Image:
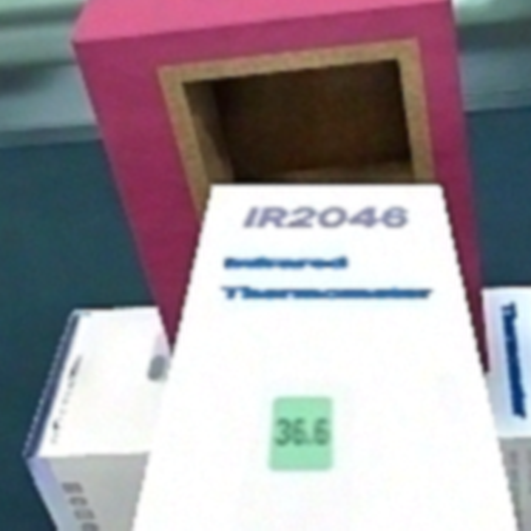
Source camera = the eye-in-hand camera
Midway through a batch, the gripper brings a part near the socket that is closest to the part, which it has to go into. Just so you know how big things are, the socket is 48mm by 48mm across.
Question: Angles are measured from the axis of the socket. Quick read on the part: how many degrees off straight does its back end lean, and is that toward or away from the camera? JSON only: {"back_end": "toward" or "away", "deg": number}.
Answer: {"back_end": "toward", "deg": 14}

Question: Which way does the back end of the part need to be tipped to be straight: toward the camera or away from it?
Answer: The back end needs to be tipped away from the camera.

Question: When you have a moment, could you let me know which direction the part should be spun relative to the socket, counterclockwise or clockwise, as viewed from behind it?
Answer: Counterclockwise

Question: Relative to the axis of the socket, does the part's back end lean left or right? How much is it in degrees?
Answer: right, 1°

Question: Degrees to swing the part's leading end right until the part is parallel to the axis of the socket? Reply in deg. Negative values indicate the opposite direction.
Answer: 1

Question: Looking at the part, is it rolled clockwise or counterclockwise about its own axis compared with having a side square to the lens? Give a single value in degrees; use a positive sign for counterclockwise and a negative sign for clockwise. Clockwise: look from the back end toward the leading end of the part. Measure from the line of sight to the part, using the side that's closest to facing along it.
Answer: 0

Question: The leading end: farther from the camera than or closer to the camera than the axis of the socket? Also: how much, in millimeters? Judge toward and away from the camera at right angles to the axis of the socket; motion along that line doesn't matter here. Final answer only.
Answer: farther, 13 mm

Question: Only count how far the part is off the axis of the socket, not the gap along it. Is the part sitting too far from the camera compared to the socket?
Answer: Yes
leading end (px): [326, 282]
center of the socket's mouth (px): [306, 155]
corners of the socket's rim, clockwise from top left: [181, 82], [398, 58], [420, 222], [224, 242]
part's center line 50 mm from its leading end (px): [325, 452]
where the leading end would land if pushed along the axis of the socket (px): [328, 200]
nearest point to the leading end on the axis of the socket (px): [301, 235]
